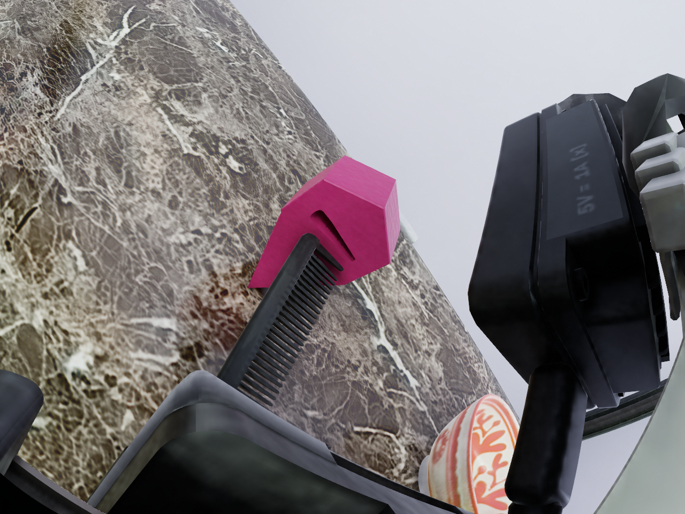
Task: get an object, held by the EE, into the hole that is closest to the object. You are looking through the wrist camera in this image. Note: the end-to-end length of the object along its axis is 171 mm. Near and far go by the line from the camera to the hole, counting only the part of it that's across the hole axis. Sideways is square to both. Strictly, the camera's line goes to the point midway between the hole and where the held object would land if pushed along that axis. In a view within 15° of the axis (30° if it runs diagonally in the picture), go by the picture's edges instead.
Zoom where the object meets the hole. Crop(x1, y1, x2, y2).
crop(150, 150, 480, 480)
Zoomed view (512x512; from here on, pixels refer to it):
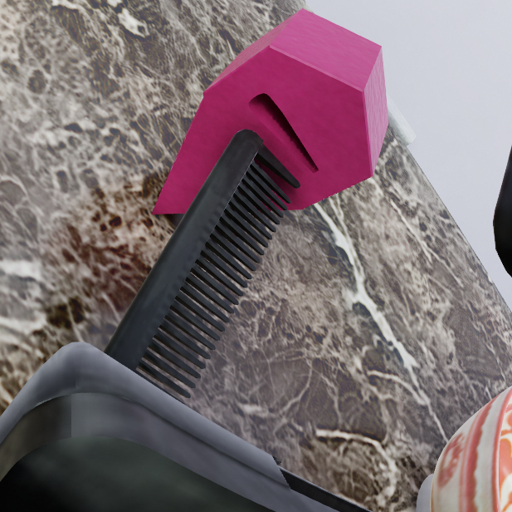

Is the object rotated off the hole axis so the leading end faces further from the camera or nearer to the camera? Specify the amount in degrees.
13.4° nearer

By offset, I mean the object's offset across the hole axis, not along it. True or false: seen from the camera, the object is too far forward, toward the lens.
False

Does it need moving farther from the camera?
No.

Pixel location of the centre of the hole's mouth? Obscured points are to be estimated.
(286, 135)

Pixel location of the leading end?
(272, 155)

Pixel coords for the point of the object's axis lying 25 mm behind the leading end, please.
(236, 223)

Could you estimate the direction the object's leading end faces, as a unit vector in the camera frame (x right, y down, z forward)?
[0.35, -0.71, 0.62]

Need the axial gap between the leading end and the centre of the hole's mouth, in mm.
6.3

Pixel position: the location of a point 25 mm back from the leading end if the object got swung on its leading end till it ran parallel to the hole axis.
(240, 210)

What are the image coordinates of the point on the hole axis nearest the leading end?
(279, 146)

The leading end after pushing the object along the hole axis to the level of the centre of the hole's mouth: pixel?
(279, 144)
